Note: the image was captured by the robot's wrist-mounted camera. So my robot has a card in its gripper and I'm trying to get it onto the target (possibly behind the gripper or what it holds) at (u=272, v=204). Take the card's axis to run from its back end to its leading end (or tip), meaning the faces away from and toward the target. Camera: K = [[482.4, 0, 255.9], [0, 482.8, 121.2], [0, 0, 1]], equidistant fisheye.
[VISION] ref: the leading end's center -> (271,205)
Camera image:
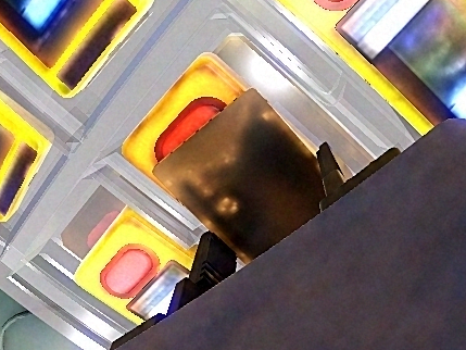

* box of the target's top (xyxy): [115, 53, 416, 316]
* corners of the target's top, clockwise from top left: (202,53), (416,246), (325,316), (115,152)
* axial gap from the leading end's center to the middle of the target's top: 8.6 mm
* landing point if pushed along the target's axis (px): (272,195)
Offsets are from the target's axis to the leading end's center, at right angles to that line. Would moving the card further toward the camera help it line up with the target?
No
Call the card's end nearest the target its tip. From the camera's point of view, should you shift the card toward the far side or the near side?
The far side
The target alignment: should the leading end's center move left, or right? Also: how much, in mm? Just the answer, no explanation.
right, 0.3 mm
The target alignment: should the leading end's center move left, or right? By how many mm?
right, 0.3 mm
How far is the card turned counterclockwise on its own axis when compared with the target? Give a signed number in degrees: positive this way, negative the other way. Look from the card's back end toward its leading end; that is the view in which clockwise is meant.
-7
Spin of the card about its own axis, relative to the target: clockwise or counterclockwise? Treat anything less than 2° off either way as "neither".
clockwise
